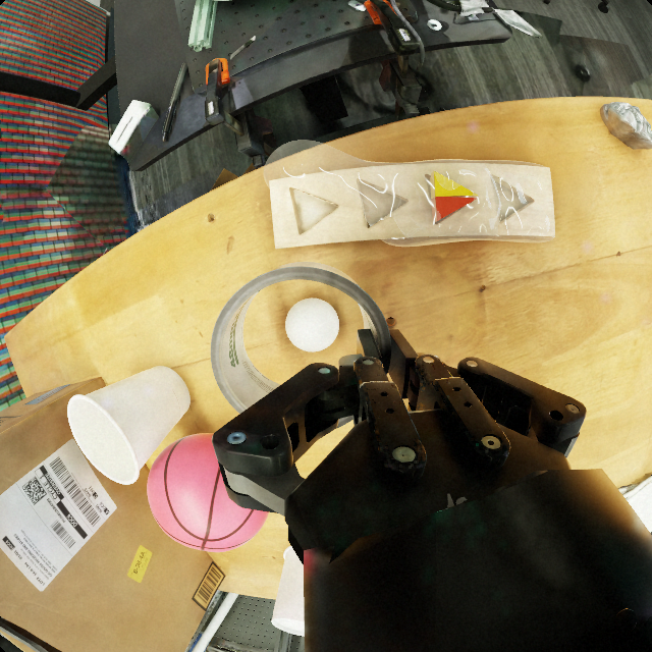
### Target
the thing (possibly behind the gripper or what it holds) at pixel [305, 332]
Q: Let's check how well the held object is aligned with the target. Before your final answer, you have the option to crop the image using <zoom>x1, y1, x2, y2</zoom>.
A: <zoom>190, 220, 420, 450</zoom>
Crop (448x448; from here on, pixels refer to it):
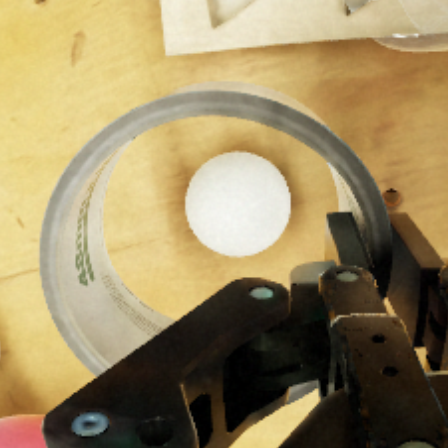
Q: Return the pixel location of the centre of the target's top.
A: (225, 218)
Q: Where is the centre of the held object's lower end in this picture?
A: (217, 217)
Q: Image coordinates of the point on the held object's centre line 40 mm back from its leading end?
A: (210, 257)
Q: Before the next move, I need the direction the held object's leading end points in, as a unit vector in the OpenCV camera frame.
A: [-0.02, -0.24, 0.97]
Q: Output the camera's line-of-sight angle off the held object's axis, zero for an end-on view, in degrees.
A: 15 deg
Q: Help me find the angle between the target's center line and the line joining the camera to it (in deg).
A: 22 deg
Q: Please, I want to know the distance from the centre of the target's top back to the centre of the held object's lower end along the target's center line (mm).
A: 14.3 mm
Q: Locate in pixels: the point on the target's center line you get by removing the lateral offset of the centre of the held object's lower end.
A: (214, 230)
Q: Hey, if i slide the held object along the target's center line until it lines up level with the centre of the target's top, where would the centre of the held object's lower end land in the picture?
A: (228, 206)
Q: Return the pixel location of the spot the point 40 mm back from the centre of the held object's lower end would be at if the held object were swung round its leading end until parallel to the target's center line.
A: (179, 259)
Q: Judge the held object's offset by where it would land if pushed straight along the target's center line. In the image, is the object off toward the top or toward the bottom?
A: Top
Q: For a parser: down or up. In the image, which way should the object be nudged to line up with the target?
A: down
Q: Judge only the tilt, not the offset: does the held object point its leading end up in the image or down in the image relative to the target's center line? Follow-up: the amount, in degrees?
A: down, 1 deg
